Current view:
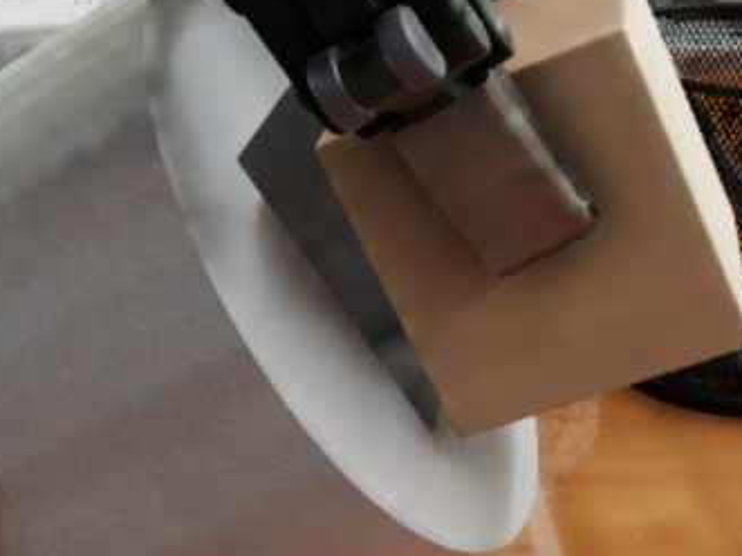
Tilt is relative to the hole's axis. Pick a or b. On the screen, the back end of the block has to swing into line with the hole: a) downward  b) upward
b
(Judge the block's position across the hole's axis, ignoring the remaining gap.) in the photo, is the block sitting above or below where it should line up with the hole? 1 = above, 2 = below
2
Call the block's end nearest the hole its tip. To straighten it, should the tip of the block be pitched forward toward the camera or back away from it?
The tip should be pitched back away from the camera.
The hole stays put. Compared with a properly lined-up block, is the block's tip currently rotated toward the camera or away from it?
The tip is rotated 3° toward the camera.
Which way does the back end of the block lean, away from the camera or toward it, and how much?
Away from the camera, 3 degrees.
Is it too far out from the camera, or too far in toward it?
Too far in toward the camera, 3.6 mm.
